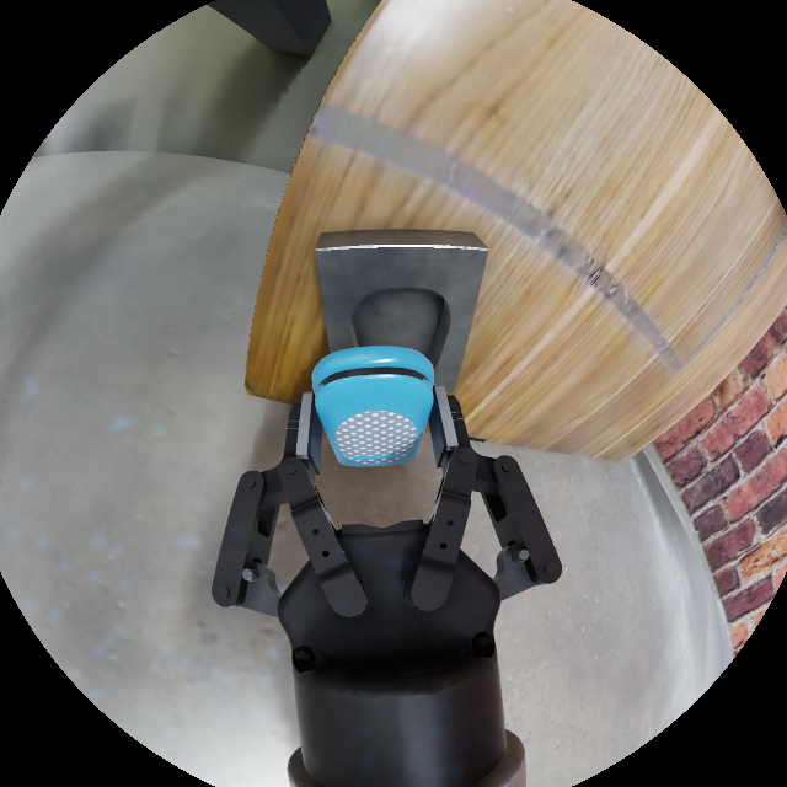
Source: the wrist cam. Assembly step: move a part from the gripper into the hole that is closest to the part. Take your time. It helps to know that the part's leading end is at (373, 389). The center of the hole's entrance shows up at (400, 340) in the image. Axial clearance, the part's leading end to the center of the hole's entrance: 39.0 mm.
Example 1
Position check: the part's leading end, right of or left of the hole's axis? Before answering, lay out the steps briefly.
Leading end at (373, 389), hole at (400, 340)
Gap along the axis ≈ 39.0 mm
Pushed straight in, it lands at (370, 341)
Its miss has a component of 30.3 px left
Scale that way ≈ 1.63 px/mm
Offset = 30.3 / 1.63 = 18.6 mm
Answer: left

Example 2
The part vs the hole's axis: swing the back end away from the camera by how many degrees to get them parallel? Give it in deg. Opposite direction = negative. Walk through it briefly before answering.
If it were straight, the part would be seen about 49° from end-on
It's seen about 59° from end-on
Its back end leans 59 - 49 = 10° farther from the camera, so its leading end points closer to the camera
Answer: -10

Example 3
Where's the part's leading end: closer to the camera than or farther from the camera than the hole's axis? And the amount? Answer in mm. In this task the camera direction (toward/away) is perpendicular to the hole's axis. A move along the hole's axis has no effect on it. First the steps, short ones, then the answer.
Leading end at (373, 389), hole at (400, 340)
Gap along the axis ≈ 39.0 mm
Pushed straight in, it lands at (370, 341)
Its miss has a component of 2.7 px closer to the camera
Scale that way ≈ 1.25 px/mm
Offset = 2.7 / 1.25 = 2.2 mm
Answer: closer, 2.2 mm

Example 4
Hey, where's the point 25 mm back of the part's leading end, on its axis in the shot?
(375, 434)

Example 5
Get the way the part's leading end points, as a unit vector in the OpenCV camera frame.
[-0.08, -0.86, 0.50]

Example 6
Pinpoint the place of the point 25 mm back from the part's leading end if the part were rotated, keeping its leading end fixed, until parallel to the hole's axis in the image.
(376, 430)
